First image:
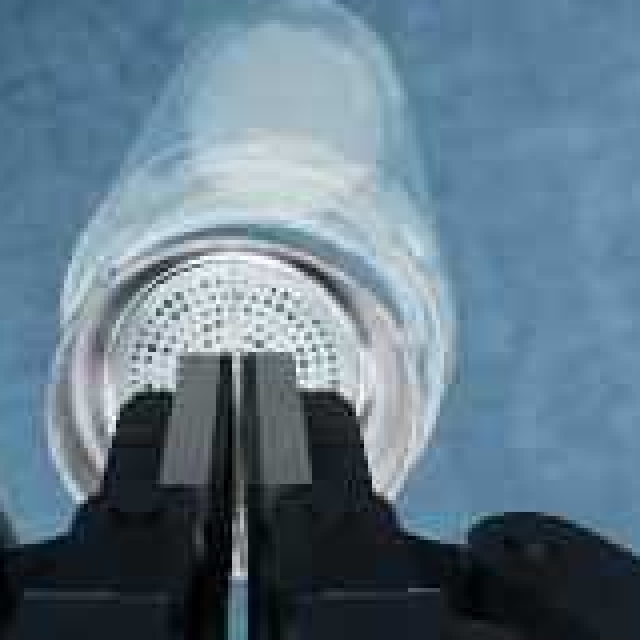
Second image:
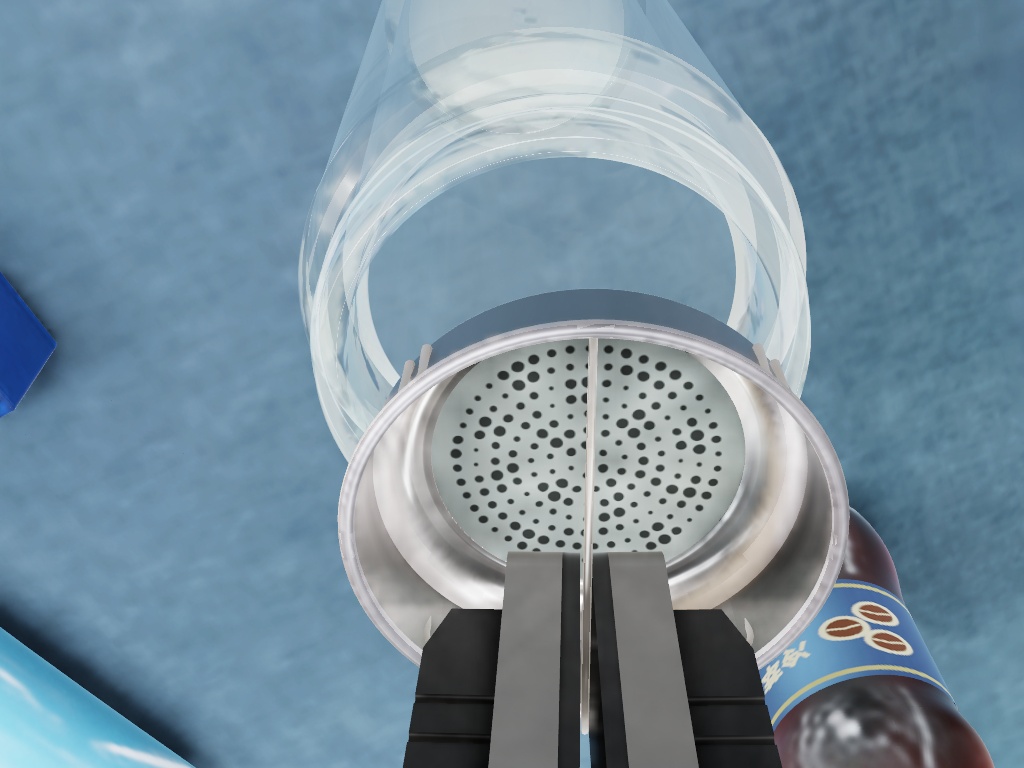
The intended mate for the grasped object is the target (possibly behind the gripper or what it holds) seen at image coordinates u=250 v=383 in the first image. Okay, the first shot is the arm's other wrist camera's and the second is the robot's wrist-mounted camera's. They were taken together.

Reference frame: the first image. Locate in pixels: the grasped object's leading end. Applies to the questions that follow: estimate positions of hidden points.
x=234, y=375
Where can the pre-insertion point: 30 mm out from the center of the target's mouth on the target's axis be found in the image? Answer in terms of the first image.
x=236, y=477
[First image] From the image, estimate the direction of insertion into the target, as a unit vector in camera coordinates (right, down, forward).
[0.07, -0.38, 0.92]
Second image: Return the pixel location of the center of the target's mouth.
x=563, y=371
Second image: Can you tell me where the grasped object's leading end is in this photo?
x=586, y=459
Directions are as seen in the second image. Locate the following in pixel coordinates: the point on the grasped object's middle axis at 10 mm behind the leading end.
x=589, y=515
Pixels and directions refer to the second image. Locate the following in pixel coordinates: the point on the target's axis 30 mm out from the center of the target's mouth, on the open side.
x=587, y=529
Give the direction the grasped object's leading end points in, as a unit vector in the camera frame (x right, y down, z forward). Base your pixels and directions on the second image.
[0.03, -0.53, 0.85]
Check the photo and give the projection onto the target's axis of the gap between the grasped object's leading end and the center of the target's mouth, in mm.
9.8
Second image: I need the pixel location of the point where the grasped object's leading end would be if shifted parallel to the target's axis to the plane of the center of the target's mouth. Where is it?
x=578, y=413
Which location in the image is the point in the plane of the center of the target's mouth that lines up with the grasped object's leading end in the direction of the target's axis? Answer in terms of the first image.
x=238, y=348
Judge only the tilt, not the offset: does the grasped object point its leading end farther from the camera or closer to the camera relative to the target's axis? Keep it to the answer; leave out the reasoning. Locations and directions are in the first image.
Farther
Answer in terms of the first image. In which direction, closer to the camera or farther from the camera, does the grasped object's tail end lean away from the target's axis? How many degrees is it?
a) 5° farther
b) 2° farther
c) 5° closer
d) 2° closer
d
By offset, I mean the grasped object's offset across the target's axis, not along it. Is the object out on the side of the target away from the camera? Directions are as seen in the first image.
No
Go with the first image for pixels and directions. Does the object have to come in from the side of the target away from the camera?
No
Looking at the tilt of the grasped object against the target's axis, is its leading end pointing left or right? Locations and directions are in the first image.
Left
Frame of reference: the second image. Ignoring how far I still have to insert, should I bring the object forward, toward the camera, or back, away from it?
I should bring it forward.
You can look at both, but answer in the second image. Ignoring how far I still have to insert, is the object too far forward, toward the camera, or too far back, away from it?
It's too far back.
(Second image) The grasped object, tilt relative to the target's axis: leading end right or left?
Right
